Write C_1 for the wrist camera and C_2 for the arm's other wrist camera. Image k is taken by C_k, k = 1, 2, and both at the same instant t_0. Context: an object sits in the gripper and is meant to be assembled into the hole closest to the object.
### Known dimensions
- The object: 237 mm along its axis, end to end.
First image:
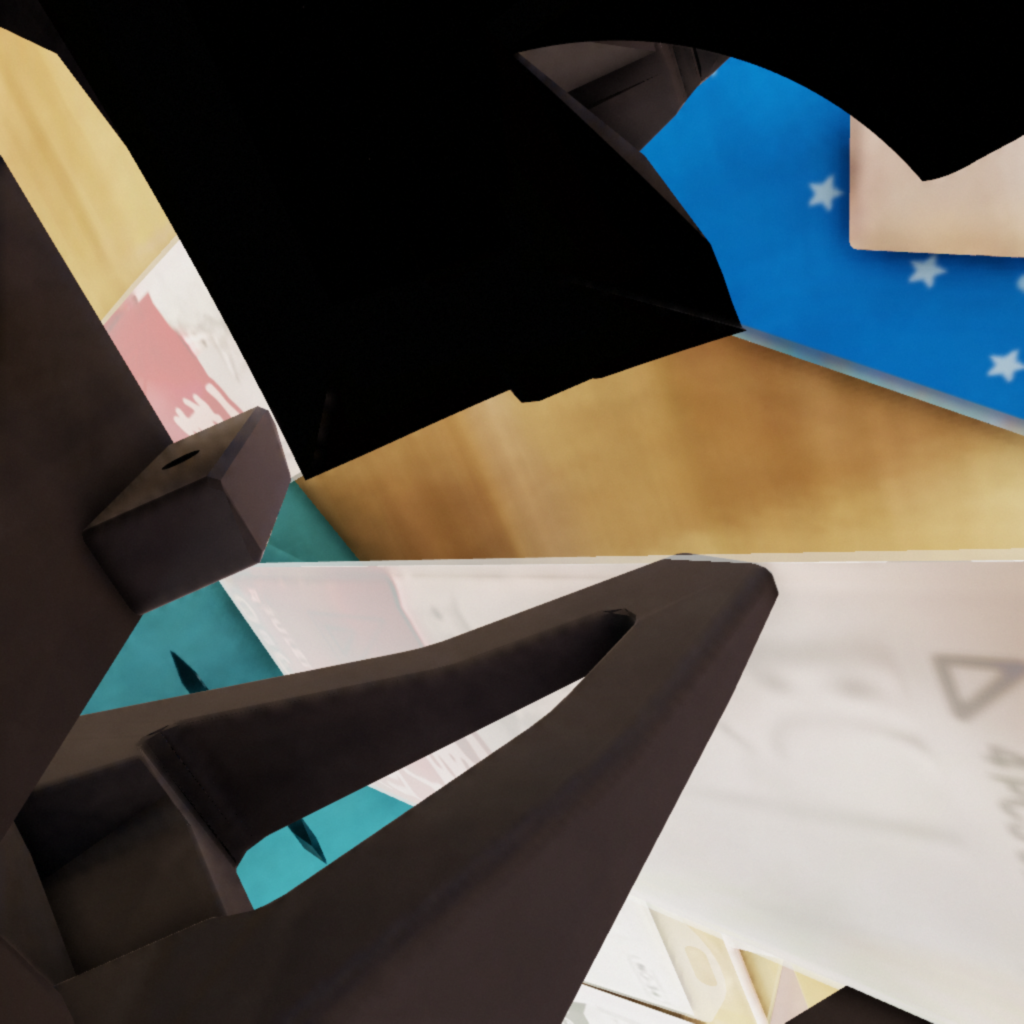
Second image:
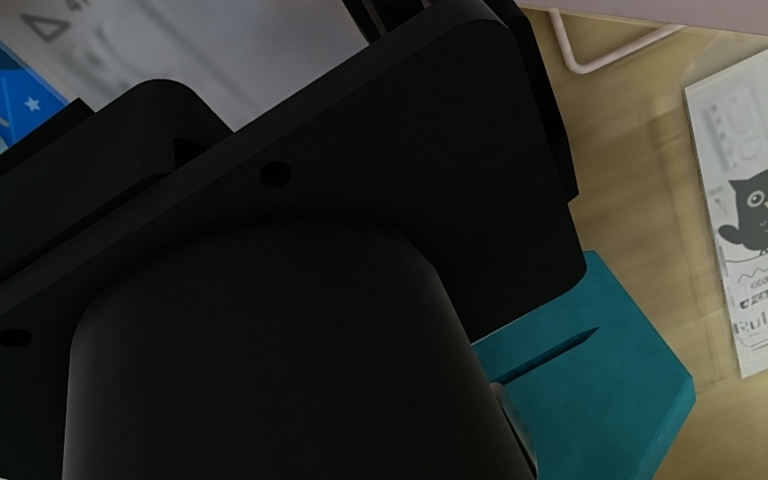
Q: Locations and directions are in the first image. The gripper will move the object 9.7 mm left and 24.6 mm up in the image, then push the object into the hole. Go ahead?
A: Not yet. That move goes the wrong way. Tilt the object's back end 7° left and 5° down in the image, pivoting on its leading end. Shift the object 9.7 mm left and 24.6 mm down in the image. Then guide it straight in.
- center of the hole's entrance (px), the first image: (252, 763)
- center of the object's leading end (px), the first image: (285, 678)
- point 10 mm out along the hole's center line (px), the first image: (260, 773)
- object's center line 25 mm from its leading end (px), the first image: (321, 687)
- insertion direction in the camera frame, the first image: [-0.52, -0.02, 0.85]
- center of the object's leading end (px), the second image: (463, 350)
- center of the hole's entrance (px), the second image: (514, 374)
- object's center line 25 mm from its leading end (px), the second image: (440, 323)
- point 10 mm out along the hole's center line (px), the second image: (507, 366)
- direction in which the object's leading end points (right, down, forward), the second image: [0.50, 0.60, 0.63]
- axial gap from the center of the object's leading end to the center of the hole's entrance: 1.4 mm
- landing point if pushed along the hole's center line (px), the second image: (464, 351)
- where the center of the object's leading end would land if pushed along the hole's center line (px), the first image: (284, 677)
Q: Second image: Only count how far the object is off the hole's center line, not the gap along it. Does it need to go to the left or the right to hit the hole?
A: right
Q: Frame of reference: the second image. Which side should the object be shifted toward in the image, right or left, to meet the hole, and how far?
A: Right, 21.8 mm
